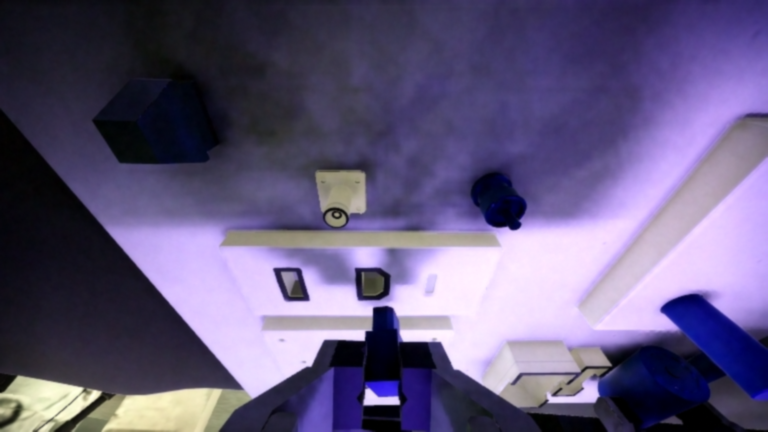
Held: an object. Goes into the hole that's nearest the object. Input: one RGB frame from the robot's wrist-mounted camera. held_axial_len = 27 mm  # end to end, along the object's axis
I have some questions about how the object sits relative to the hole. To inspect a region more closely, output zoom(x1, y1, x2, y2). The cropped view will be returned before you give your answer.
zoom(320, 240, 510, 430)
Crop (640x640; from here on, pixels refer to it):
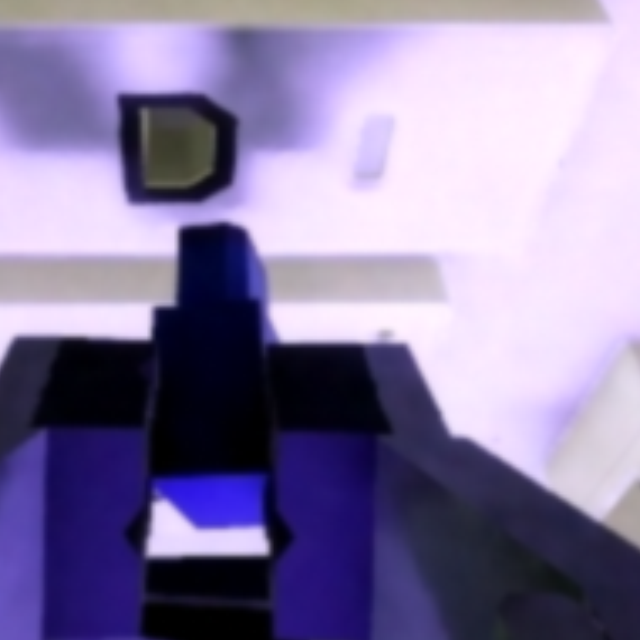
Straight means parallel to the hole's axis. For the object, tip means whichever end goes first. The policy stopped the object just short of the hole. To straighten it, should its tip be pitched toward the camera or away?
Its tip should be pitched away from the camera.
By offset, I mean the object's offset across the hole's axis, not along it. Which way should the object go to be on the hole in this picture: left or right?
left
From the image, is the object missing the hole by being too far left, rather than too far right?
No
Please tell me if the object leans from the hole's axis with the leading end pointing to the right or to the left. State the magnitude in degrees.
Right, 1°
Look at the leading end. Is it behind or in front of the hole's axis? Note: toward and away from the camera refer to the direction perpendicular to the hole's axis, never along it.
Behind
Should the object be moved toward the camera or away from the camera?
toward the camera
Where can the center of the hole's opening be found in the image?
(178, 152)
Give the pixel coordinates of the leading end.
(226, 253)
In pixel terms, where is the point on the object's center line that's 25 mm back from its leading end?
(227, 483)
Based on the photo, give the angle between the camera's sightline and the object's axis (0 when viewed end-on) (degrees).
65°
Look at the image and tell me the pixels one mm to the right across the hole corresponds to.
7.2
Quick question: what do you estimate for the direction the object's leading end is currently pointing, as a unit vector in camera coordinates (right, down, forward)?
[0.01, -0.67, 0.74]
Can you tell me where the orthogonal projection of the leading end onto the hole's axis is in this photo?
(175, 233)
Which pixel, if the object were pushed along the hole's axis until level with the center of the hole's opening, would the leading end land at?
(224, 172)
